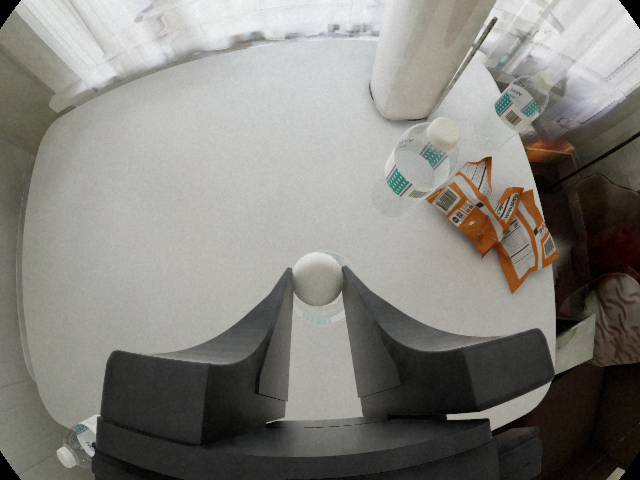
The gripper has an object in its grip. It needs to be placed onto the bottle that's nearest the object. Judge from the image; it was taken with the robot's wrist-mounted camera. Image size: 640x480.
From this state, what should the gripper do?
Tilt the object's rear end 2° left and 16° up in the image, pivoting on its leading end. Shift the object 5.3 mm right and 7.4 mm down in the image. Then push it straight on.

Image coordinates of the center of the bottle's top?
(325, 289)

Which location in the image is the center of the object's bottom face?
(317, 277)

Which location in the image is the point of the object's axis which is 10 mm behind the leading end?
(317, 281)

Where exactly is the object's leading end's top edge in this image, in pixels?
(317, 252)

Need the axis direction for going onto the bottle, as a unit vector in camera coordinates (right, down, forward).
[-0.01, 0.16, 0.99]

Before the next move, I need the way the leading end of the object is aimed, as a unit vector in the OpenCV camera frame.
[-0.05, -0.12, 0.99]

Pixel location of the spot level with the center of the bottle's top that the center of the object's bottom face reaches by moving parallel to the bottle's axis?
(317, 277)

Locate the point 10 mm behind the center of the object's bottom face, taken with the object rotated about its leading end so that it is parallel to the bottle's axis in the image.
(317, 276)
